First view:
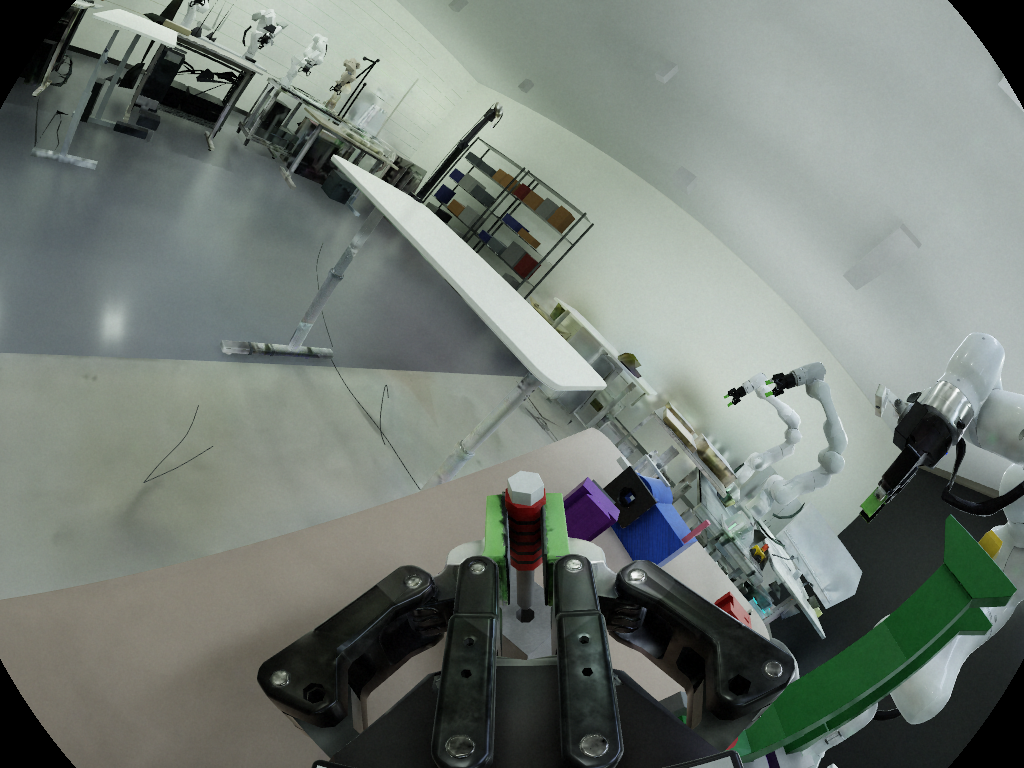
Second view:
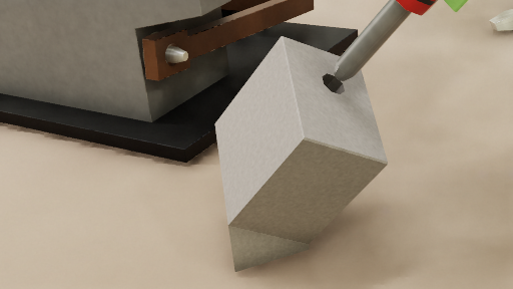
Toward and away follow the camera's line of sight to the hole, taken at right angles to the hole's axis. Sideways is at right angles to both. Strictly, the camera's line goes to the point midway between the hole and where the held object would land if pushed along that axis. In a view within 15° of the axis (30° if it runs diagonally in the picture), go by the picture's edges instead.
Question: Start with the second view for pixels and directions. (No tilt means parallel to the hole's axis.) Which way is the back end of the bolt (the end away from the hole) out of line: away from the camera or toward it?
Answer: Toward it
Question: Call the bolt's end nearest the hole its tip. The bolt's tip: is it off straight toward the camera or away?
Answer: Away, by 2.6°.
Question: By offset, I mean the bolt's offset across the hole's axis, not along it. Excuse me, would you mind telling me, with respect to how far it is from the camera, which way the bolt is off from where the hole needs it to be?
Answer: Too near the camera
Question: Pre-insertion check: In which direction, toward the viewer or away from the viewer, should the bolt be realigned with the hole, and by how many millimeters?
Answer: Away from the viewer, 2.3 mm
